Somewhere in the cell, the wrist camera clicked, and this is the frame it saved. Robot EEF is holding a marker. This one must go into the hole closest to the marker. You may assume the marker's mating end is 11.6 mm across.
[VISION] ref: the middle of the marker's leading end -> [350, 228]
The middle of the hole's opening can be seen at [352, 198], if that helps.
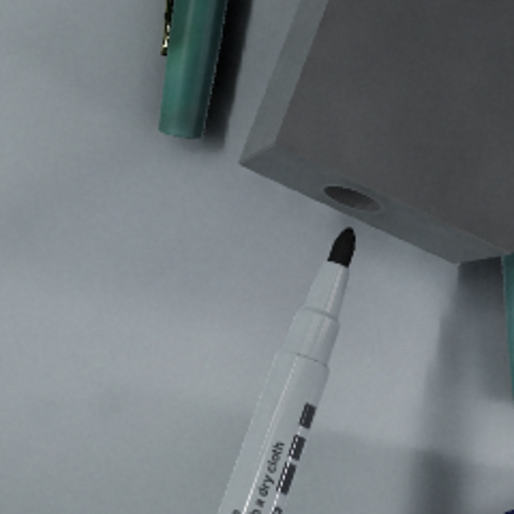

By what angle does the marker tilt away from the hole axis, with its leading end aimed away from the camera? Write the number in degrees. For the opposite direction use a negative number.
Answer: 1
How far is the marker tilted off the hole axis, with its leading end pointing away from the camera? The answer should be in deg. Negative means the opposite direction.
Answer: 1
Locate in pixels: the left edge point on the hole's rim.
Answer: [323, 189]
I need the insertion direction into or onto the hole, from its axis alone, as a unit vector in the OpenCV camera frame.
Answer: [0.35, -0.91, 0.21]
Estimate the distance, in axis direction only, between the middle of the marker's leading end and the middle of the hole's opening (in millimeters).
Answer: 6.1 mm
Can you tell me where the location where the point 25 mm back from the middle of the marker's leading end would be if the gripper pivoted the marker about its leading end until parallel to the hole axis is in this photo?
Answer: [310, 341]
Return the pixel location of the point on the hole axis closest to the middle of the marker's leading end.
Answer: [342, 225]
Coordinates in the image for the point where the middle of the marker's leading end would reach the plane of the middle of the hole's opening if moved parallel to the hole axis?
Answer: [359, 201]
